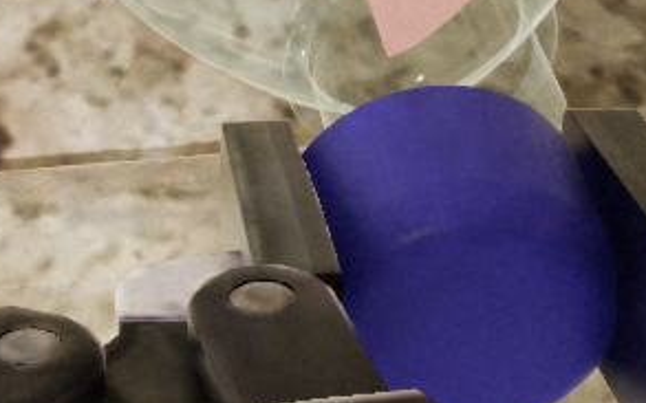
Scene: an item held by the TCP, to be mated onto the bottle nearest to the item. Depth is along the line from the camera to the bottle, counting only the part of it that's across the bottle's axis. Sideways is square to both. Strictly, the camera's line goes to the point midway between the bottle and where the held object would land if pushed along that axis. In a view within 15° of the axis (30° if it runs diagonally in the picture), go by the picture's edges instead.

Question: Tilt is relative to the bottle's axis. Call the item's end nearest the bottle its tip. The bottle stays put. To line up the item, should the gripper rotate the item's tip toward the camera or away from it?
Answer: Rotate the tip 8° toward the camera.
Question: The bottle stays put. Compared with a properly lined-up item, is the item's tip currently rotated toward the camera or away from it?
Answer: The tip is rotated 8° away from the camera.
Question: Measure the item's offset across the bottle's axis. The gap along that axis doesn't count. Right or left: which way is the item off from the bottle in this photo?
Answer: It's off to the left.
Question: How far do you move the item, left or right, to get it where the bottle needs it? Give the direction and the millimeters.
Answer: 4.6 mm right
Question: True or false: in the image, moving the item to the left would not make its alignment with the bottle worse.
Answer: False
